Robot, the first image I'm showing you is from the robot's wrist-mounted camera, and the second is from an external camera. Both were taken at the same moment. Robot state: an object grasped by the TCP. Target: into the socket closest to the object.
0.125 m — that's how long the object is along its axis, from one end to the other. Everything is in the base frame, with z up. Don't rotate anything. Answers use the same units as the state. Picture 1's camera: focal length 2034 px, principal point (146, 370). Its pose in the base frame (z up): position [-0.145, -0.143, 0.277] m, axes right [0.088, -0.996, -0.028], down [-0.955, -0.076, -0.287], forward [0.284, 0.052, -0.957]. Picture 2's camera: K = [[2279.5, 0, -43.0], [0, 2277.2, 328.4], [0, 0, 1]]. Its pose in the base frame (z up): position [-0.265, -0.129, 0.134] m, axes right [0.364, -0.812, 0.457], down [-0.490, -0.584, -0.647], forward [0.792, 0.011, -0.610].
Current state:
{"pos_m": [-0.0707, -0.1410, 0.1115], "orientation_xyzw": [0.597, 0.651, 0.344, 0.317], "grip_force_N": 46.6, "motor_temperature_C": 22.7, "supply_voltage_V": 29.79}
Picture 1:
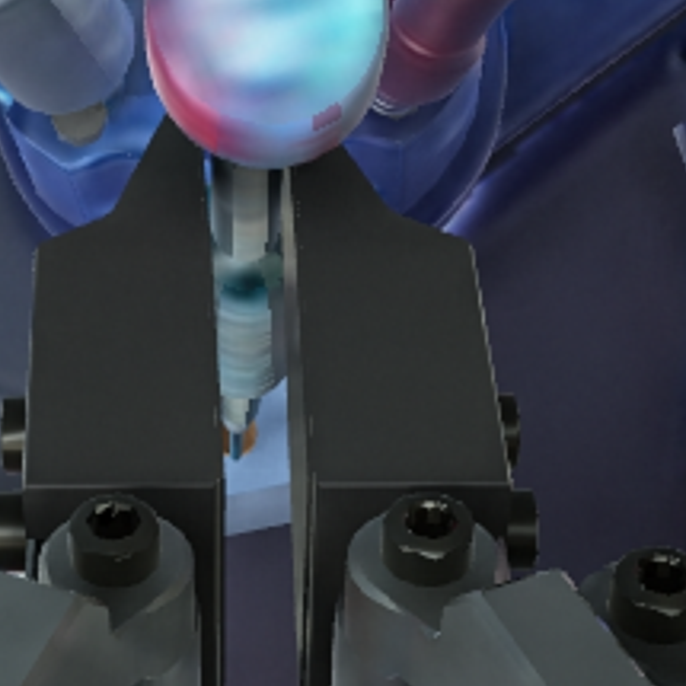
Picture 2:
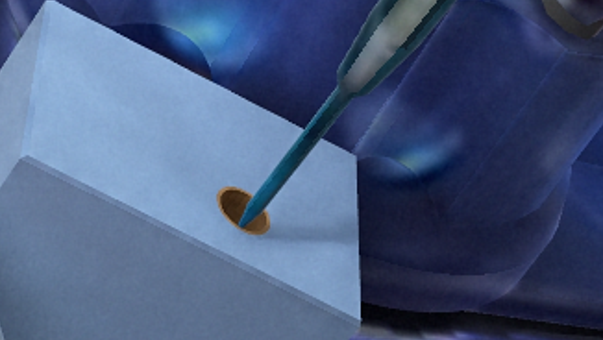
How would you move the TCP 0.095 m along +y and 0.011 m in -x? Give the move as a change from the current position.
[-0.0110, 0.0950, 0.0000]
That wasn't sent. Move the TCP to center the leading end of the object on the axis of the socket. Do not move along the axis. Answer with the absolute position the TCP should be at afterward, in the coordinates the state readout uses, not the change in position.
[-0.0671, -0.1406, 0.1115]
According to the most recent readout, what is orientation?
[0.597, 0.651, 0.344, 0.317]
